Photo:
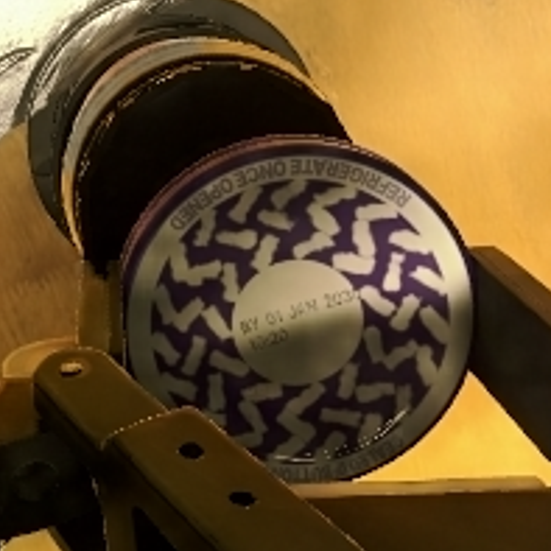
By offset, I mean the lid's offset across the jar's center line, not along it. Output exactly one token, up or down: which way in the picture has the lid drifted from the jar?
down

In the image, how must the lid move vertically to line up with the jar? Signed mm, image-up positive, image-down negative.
+15.7 mm

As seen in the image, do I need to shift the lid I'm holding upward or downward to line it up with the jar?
upward

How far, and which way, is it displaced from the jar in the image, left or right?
10.9 mm right

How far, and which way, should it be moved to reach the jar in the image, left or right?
10.9 mm left
